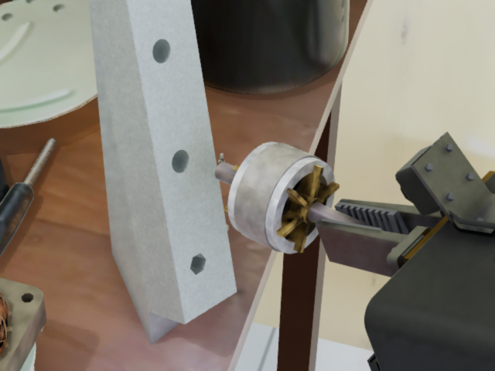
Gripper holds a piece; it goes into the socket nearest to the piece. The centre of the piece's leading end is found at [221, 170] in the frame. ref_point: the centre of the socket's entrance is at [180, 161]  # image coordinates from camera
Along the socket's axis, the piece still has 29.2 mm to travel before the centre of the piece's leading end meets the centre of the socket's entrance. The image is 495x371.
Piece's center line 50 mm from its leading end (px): [294, 202]
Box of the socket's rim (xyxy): [171, 149, 188, 172]
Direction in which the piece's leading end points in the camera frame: [-0.76, -0.33, 0.56]
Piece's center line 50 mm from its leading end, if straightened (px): [291, 187]
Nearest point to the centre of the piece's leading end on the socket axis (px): [218, 170]
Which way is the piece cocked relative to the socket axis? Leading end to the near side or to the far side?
Near side
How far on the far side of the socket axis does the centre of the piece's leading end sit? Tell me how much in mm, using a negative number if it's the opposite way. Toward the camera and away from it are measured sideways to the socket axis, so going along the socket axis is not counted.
2.1
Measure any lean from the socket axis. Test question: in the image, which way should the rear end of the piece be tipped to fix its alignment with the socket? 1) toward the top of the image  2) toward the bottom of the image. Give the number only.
1
